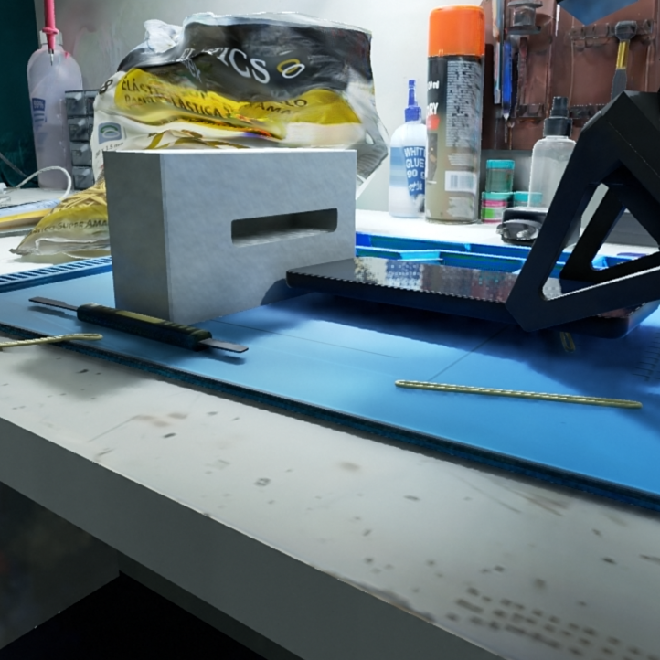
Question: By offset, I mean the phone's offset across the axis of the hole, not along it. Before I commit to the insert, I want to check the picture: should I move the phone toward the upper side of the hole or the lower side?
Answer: Move it toward the upper side in the picture.
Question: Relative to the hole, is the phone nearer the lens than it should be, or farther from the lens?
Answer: Farther
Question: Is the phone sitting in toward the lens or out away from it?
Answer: out
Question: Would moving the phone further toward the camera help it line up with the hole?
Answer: Yes
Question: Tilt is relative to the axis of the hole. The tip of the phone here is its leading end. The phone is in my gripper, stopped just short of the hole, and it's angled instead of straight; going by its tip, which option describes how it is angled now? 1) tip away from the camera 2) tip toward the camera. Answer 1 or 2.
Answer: 2
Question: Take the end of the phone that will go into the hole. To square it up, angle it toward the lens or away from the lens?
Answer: Away from the lens
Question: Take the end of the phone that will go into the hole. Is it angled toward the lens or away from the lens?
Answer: Toward the lens
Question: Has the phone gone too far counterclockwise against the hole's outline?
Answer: No
